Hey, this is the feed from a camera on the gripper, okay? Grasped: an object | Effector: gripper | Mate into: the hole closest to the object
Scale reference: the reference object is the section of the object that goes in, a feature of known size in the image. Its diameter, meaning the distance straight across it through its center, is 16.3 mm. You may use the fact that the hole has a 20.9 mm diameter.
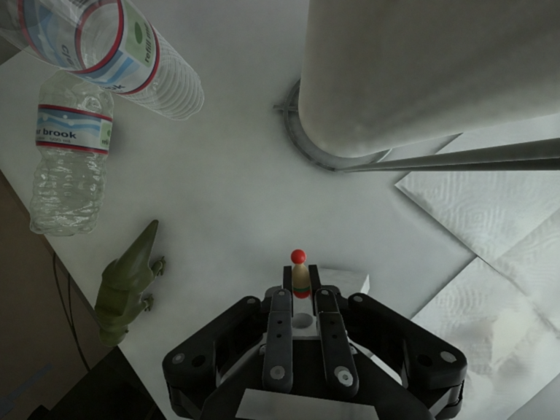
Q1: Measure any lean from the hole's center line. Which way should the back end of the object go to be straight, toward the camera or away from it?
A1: Away from the camera, by 8°.
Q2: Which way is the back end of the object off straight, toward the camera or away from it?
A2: Toward the camera, by 8°.
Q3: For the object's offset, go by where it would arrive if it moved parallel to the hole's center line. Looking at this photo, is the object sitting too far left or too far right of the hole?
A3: It's sitting too far right.
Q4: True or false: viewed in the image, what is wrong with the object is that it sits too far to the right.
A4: True
